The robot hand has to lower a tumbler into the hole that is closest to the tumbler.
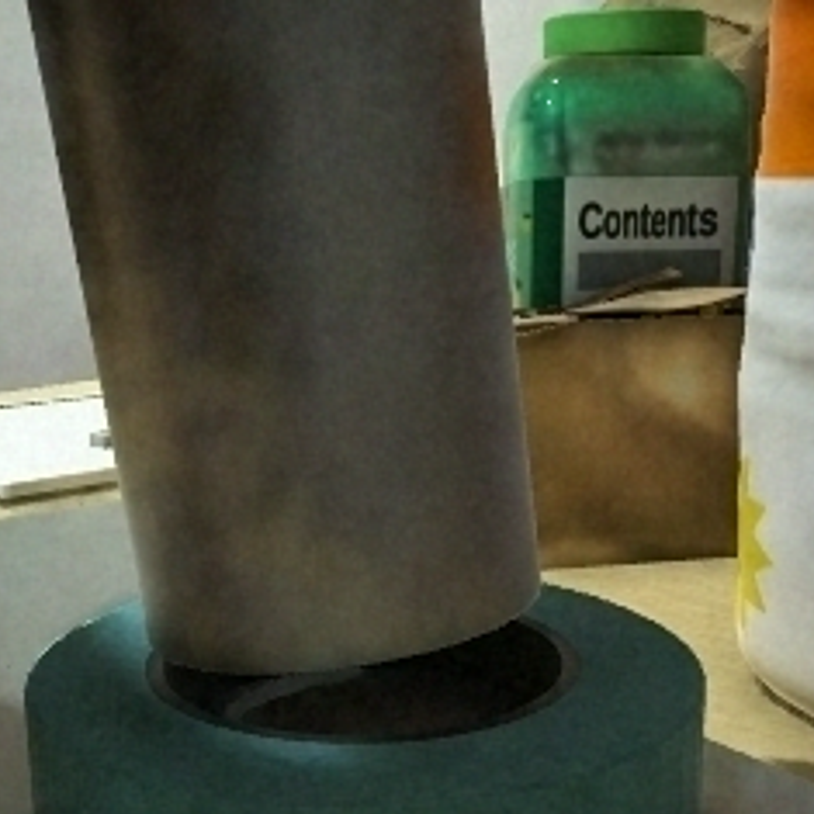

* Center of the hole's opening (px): (361, 657)
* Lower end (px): (345, 616)
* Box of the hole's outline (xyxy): [162, 597, 563, 734]
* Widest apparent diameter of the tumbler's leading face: 392 px
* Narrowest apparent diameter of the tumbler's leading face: 95 px
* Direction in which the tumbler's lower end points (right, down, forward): [0.15, 0.98, 0.15]
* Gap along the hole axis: 9 mm
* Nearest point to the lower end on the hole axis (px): (360, 610)
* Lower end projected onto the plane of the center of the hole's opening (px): (346, 663)
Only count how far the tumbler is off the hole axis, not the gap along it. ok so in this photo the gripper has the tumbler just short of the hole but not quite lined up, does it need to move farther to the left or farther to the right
farther to the right
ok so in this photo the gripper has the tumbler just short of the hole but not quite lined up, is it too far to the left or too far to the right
too far to the left
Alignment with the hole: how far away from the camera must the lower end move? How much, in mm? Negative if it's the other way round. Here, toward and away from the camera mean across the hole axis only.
3
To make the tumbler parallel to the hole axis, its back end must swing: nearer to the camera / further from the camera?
Nearer
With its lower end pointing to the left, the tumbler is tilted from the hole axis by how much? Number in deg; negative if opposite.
-7
